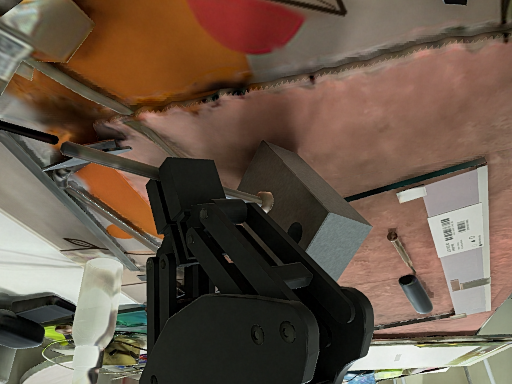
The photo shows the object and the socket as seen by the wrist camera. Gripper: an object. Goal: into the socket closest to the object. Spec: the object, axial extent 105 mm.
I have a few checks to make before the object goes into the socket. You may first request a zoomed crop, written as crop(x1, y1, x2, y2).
crop(200, 120, 340, 260)
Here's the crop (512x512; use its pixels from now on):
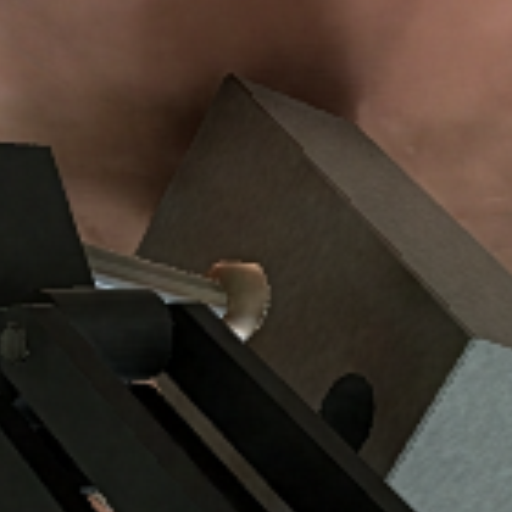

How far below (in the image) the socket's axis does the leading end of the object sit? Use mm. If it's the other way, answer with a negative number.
-8.9

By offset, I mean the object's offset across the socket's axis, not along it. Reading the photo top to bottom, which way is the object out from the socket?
Toward the top

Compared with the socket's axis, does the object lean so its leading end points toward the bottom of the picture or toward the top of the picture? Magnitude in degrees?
up, 2°

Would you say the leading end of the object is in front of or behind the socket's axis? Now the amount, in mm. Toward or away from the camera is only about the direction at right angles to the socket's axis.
0.0 mm

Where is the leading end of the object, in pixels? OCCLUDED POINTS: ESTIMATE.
(250,306)

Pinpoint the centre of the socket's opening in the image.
(344,418)

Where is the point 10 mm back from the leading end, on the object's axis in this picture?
(173,284)

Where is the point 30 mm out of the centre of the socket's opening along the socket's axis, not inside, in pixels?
(119,353)

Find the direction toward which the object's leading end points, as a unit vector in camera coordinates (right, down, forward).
[0.83, 0.25, 0.51]

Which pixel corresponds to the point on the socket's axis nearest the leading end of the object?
(226,384)

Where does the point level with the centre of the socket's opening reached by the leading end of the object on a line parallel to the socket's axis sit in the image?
(367,343)

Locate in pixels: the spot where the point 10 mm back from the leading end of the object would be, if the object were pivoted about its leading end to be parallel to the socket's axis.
(173,281)
